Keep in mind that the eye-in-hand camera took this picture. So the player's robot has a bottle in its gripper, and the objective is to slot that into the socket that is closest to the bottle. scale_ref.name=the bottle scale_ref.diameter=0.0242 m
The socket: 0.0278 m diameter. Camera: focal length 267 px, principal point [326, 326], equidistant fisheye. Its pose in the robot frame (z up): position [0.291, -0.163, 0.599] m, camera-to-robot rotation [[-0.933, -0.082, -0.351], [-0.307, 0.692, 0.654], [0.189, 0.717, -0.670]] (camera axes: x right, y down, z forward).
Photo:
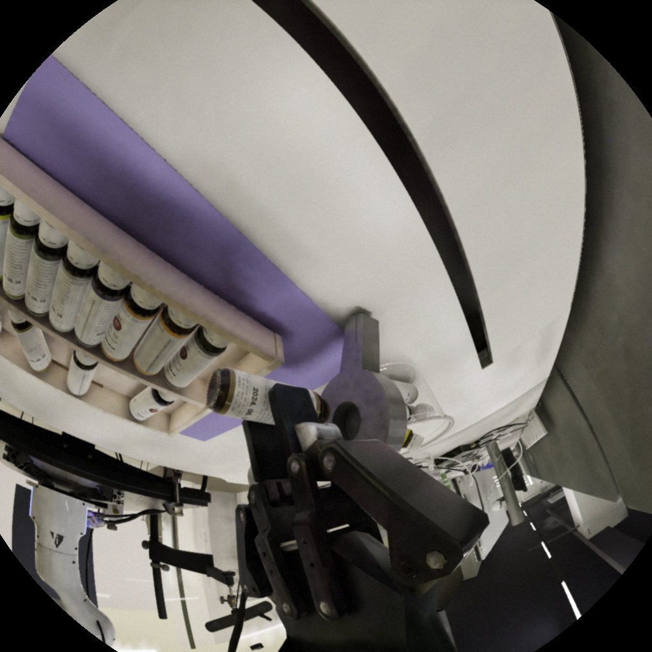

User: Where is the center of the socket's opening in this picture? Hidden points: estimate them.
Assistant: [345, 422]

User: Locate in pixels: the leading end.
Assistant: [320, 412]

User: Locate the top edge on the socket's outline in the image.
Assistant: [348, 401]

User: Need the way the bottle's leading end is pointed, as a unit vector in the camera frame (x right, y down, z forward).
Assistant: [0.74, 0.33, 0.58]

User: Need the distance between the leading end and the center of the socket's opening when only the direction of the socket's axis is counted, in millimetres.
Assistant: 17.6 mm

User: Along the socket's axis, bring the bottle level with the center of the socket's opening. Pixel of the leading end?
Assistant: [342, 414]

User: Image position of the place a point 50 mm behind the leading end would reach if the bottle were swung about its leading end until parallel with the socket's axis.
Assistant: [245, 399]

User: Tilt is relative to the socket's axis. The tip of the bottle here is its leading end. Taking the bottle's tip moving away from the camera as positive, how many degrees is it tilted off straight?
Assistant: 4°

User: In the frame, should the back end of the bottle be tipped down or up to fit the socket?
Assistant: down

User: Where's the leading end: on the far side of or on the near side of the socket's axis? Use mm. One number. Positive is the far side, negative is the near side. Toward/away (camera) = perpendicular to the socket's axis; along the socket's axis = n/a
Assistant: 4.4

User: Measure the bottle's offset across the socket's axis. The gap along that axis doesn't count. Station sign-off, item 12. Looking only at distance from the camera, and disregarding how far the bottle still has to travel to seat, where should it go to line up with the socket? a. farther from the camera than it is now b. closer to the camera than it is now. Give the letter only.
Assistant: b

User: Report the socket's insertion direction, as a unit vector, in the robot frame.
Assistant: [-0.95, 0.31, 0.00]

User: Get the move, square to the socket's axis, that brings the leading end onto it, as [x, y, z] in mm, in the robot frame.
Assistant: [-0.5, -1.5, 6.1]

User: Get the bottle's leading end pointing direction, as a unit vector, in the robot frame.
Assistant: [-0.92, 0.39, -0.01]
